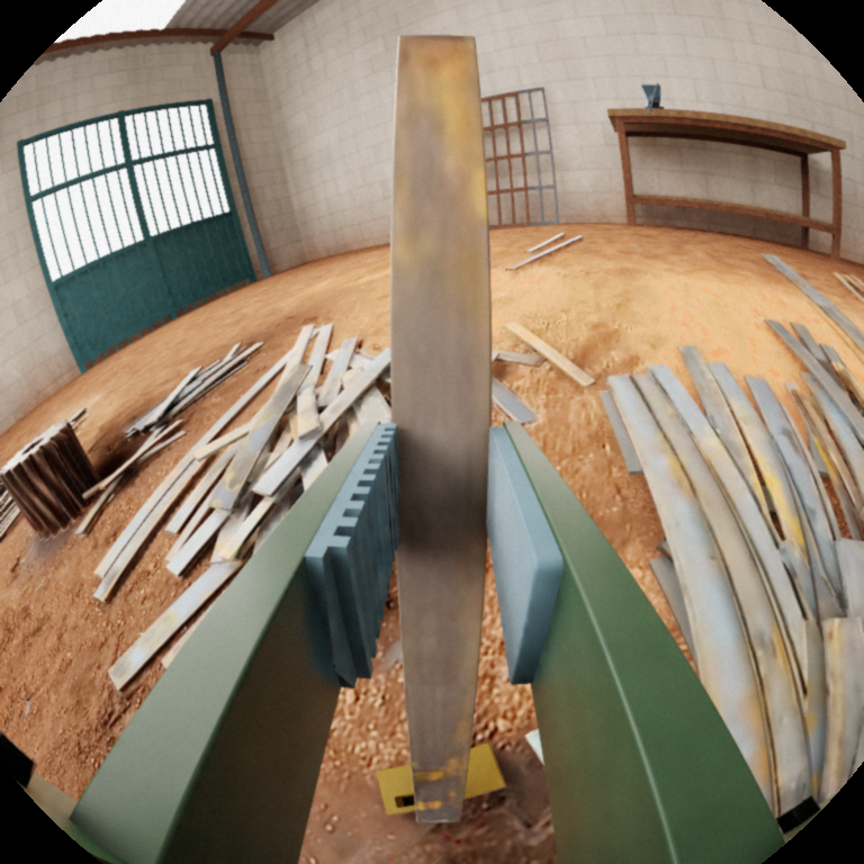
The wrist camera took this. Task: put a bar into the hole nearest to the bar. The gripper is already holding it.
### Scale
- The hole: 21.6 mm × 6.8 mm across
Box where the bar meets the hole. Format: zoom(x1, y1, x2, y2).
zoom(350, 674, 540, 864)
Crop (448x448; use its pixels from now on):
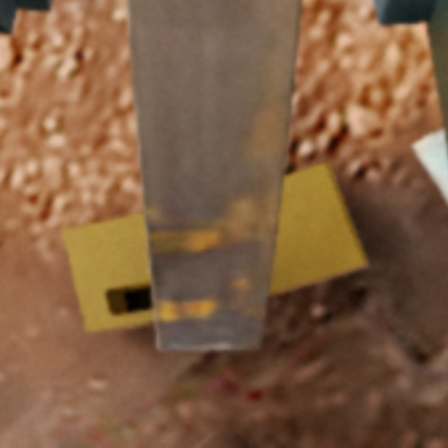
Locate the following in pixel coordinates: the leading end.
(209,338)
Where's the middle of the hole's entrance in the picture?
(154,294)
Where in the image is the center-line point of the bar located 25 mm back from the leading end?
(210,295)
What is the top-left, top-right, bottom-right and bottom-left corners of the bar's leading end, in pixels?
(157,327), (260,324), (262,348), (157,350)
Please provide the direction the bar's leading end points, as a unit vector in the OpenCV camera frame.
[0.01, 0.99, 0.16]
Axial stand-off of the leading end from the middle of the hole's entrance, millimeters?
Hard to tell from nearly end-on: probably 0 to 12 mm. A side view would settle it.
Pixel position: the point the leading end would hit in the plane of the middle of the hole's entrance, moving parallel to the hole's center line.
(215,337)
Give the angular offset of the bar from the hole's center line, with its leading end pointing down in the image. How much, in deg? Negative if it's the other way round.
24
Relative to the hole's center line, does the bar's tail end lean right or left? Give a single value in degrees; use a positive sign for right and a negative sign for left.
9
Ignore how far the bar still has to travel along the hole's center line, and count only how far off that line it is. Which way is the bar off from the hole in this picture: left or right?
right
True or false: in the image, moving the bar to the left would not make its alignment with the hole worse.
True
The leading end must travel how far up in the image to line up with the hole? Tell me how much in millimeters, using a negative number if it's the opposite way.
10.6
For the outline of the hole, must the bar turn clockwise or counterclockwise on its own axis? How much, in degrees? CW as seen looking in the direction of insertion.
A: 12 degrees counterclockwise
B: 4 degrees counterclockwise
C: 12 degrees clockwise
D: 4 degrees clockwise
A
